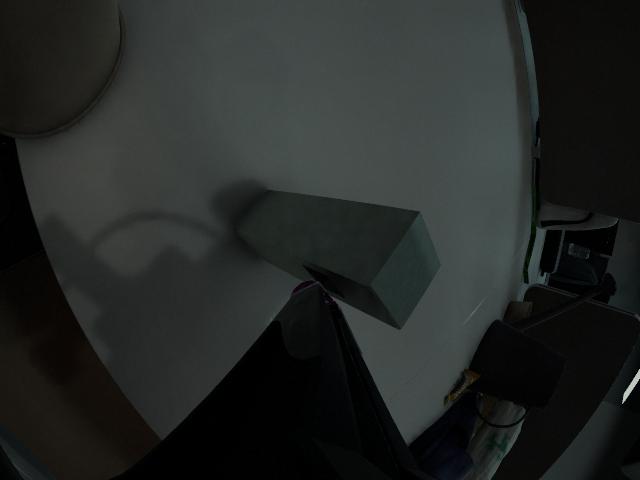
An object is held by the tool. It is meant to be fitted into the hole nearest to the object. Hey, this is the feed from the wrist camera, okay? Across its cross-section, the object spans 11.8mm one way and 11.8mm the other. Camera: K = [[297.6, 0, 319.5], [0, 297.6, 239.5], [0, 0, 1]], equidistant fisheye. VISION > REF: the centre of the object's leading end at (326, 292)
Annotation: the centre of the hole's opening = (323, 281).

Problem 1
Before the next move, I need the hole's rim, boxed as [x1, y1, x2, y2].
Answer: [300, 263, 346, 299]

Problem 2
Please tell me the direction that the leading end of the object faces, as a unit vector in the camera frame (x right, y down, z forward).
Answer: [0.74, -0.67, 0.10]

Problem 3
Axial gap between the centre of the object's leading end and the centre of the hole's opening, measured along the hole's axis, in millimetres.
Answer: 2.4 mm

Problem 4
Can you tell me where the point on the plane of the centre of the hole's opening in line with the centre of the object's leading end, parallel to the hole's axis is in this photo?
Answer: (331, 287)

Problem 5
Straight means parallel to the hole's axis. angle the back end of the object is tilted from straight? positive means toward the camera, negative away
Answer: -11°

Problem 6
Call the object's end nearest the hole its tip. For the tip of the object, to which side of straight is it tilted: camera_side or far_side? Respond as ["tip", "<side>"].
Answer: ["tip", "camera_side"]

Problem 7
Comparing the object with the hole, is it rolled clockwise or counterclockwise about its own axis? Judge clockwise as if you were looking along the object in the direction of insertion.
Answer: clockwise

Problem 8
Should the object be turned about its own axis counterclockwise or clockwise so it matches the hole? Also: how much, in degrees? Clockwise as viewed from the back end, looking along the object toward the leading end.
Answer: 8° counterclockwise

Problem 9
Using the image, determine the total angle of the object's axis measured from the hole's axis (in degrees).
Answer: 14
